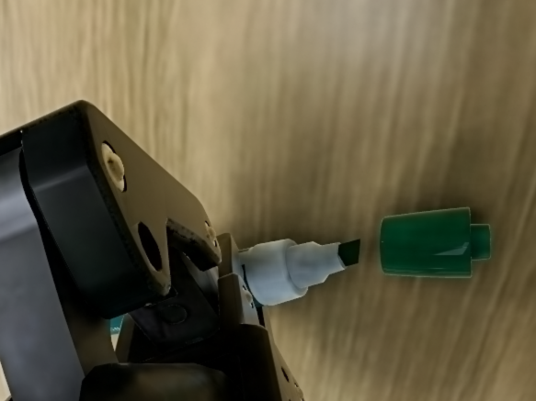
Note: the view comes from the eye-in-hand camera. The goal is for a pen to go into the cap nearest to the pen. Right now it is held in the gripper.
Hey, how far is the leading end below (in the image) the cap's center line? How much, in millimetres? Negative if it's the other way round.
0.3
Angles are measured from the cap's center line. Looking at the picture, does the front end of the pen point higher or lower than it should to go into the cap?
higher
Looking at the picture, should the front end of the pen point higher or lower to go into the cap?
lower
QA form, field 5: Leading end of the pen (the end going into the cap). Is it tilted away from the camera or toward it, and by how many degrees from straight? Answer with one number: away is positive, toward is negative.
-5.5°
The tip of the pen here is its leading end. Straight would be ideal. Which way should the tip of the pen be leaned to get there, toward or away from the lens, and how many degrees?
Away from the lens, 5.5°
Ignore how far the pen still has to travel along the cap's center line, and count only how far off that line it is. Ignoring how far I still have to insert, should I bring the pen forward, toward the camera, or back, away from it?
I should bring it back.
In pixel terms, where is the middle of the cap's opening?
(384, 245)
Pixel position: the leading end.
(362, 247)
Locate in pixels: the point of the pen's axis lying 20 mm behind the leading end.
(291, 265)
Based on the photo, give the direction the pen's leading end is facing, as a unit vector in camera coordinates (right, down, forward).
[0.91, -0.32, -0.27]
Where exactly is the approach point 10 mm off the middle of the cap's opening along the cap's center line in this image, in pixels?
(347, 246)
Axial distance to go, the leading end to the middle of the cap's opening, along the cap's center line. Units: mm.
4.3 mm
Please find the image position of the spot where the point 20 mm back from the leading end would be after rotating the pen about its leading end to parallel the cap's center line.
(287, 247)
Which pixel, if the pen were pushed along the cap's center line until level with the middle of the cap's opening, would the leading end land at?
(379, 246)
